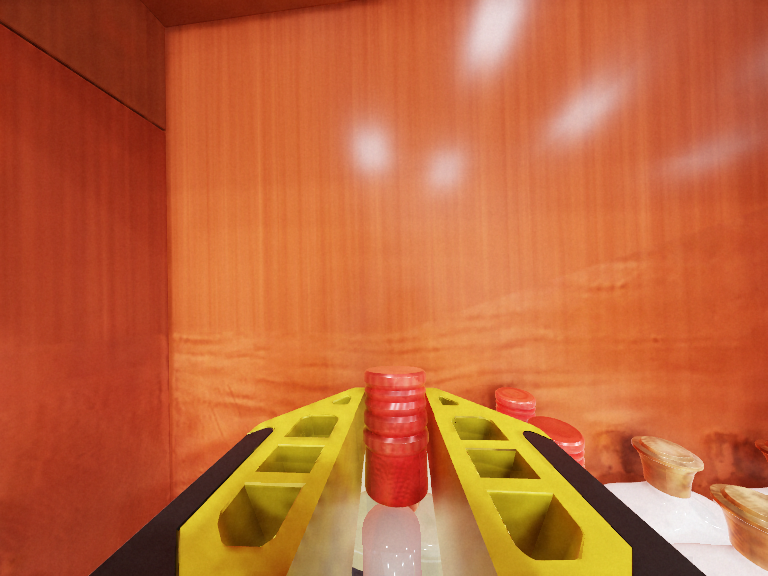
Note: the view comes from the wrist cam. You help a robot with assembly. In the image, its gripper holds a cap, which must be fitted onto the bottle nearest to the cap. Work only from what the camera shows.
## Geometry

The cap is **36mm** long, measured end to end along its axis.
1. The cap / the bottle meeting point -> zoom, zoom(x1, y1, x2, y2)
zoom(280, 266, 590, 576)
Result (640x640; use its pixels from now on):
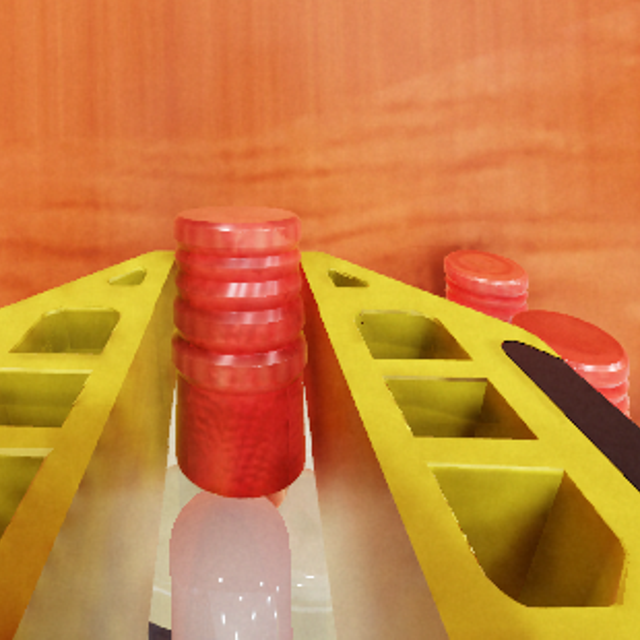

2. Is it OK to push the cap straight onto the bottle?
No. Swing the cap's upper end 12° toward the viewer, pivoting on its leading end. Move the cap 2.0 mm to the left and 2.6 mm toward the viewer. Then guide it straight on.

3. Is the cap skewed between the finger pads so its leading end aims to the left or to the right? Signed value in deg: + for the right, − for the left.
0

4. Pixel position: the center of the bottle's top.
(229, 539)

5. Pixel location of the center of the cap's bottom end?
(240, 453)

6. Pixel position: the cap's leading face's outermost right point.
(305, 454)

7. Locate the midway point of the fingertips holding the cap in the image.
(237, 275)

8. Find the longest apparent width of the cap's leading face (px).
131 px

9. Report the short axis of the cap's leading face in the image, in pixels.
86 px

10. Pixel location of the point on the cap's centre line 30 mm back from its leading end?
(237, 252)

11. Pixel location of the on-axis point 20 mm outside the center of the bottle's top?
(226, 409)

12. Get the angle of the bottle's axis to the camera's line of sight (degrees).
44°

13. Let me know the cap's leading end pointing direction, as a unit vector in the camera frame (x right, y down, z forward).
[0.01, 0.98, -0.21]

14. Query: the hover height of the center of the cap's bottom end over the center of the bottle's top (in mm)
10.9 mm

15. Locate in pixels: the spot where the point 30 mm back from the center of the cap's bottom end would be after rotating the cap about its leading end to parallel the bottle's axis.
(235, 265)

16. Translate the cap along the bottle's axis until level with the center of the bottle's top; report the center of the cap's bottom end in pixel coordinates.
(242, 522)
